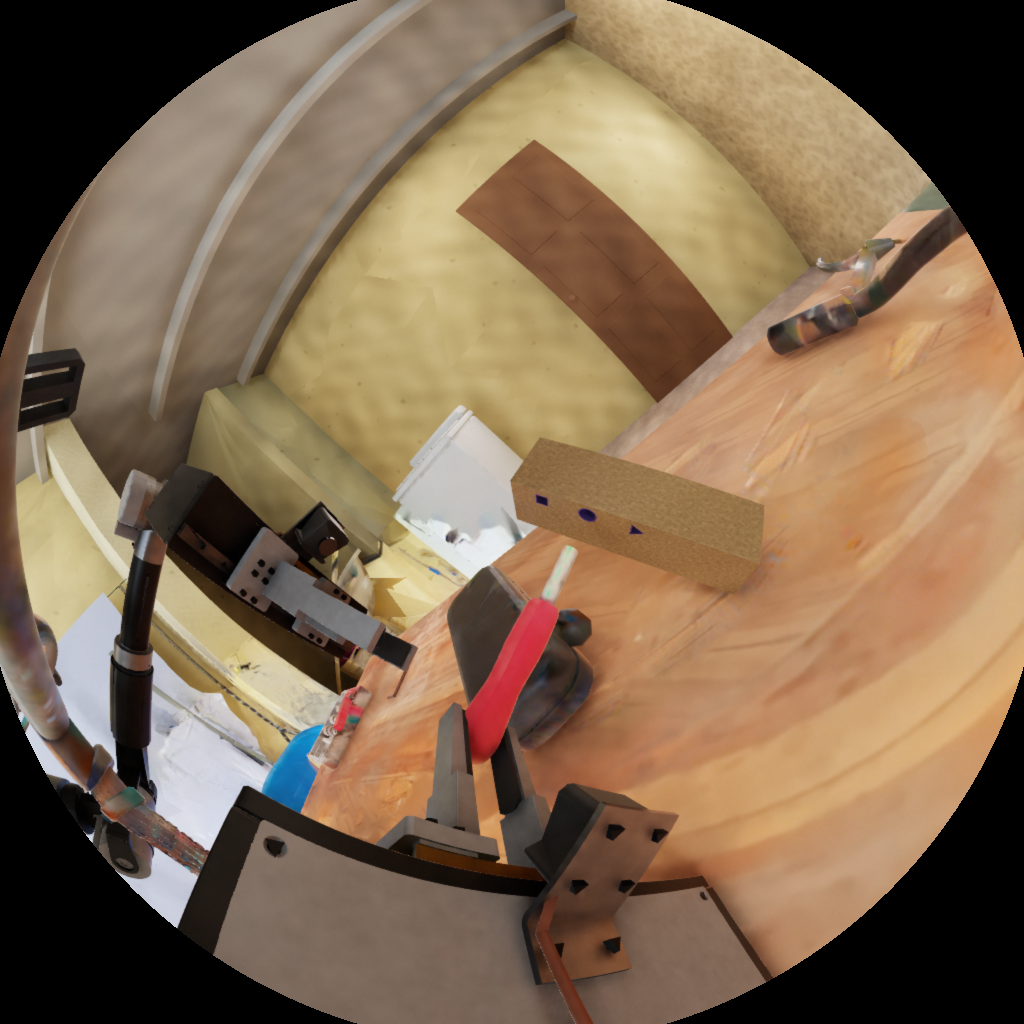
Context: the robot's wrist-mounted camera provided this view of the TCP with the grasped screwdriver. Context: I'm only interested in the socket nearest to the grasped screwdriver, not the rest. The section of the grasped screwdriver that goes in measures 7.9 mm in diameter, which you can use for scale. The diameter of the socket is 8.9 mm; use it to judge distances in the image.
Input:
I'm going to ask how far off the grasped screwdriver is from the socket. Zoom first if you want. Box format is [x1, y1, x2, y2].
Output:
[500, 470, 630, 600]
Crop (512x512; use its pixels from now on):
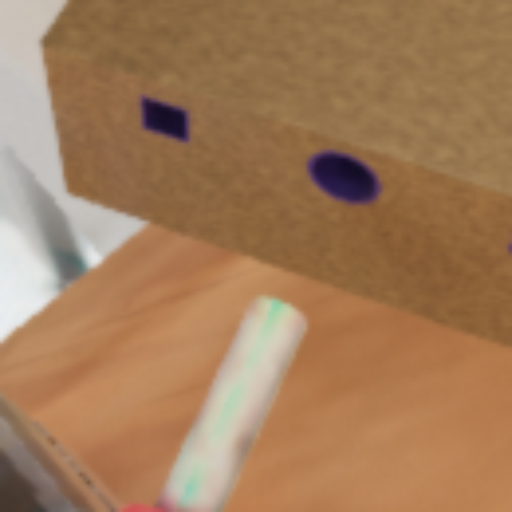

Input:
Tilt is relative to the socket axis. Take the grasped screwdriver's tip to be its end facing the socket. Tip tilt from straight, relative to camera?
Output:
8° toward the camera.

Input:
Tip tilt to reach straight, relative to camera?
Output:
8° away from the camera.

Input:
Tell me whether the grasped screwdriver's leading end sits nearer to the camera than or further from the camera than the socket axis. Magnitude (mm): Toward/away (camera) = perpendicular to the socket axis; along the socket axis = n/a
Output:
4 mm further
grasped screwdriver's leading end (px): [280, 312]
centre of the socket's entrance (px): [343, 177]
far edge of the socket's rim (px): [335, 195]
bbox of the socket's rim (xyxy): [312, 154, 375, 200]
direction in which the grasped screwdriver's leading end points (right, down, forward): [0.45, -0.80, 0.39]

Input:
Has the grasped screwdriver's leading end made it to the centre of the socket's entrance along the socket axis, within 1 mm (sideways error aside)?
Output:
no
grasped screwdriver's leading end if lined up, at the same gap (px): [286, 298]
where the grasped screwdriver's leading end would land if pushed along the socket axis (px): [337, 193]
